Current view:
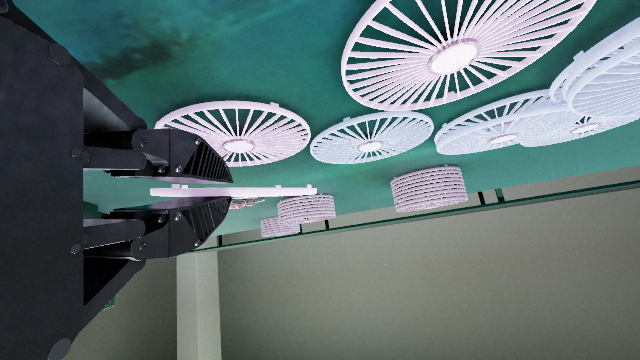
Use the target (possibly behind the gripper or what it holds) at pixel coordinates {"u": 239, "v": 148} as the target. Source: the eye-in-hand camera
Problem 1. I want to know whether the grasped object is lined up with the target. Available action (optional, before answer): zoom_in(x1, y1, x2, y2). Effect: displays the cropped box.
zoom_in(130, 100, 340, 310)
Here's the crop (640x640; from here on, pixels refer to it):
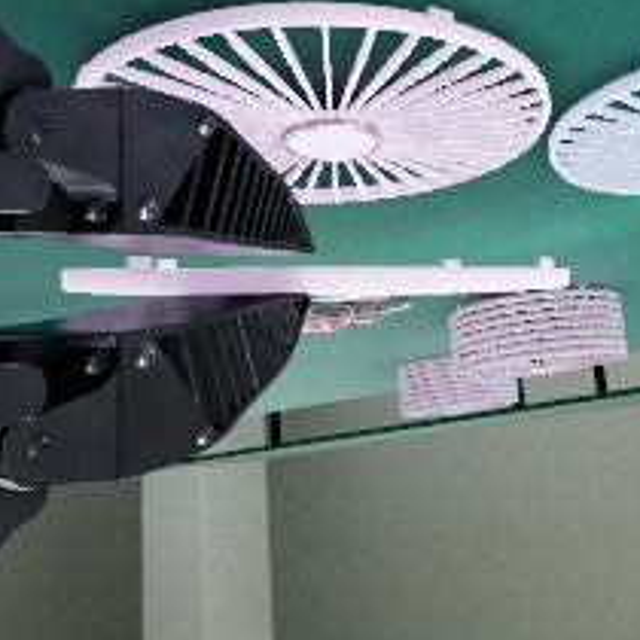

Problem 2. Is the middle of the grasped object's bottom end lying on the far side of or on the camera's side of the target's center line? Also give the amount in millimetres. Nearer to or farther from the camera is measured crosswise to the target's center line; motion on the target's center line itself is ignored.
Unclear from this view: somewhere between 9.0 mm to the camera's side and 2.0 mm to the far side. A closer look or another angle would help.

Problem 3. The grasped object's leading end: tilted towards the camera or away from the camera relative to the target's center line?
towards

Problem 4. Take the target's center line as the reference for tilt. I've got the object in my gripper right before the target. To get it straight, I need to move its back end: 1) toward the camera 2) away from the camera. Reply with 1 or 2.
1

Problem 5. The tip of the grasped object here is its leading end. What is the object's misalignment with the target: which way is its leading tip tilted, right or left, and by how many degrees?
Right, 4 degrees

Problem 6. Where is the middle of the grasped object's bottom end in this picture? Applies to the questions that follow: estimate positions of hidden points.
(337, 258)

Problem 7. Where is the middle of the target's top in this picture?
(332, 146)

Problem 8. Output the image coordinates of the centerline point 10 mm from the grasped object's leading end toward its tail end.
(336, 291)

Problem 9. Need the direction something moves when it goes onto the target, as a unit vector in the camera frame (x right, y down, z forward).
[-0.13, -0.96, 0.23]

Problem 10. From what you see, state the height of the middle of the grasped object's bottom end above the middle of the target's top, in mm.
37.9 mm

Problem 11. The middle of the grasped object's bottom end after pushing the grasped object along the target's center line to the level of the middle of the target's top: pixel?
(329, 142)

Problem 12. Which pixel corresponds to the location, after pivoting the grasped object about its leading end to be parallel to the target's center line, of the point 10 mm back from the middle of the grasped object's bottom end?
(339, 290)

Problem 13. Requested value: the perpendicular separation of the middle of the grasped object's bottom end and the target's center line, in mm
3.9 mm

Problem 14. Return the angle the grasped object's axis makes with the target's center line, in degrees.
14 deg
